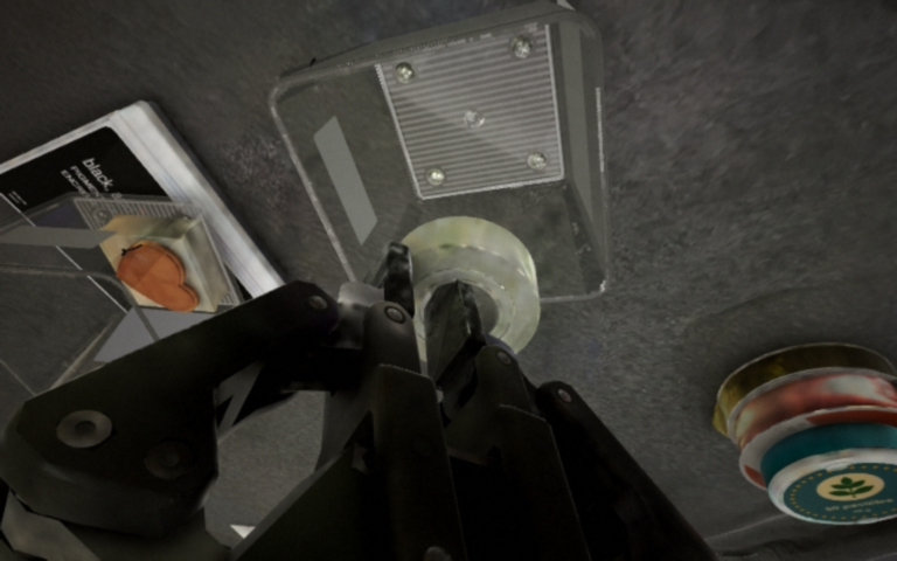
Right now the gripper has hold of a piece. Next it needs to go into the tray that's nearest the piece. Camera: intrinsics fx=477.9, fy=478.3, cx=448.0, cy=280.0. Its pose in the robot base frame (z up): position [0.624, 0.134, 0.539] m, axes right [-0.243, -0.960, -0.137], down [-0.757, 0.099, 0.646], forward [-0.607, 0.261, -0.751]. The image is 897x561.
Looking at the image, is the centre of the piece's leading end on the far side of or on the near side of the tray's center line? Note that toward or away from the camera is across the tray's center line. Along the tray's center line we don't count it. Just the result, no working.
far side
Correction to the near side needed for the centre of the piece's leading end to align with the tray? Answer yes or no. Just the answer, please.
yes
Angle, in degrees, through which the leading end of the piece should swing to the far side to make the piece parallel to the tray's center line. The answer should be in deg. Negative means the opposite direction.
-5.1
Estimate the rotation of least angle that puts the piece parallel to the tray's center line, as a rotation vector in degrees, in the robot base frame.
[-5, -4, 0]
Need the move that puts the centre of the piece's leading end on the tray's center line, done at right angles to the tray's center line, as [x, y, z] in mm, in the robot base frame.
[27.8, -3.2, 0.0]
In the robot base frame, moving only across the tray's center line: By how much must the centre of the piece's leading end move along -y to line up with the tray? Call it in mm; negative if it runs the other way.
3
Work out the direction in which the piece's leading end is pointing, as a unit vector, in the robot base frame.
[-0.06, 0.08, -0.99]
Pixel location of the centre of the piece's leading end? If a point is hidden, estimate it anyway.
(461, 279)
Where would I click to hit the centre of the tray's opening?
(454, 202)
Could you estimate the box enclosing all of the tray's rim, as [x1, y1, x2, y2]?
[268, 14, 606, 313]
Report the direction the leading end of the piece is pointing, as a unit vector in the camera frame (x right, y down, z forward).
[0.08, -0.59, 0.81]
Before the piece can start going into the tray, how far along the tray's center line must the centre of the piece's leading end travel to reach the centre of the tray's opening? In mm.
8 mm
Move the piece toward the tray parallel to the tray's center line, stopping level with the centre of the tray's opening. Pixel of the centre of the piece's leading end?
(463, 266)
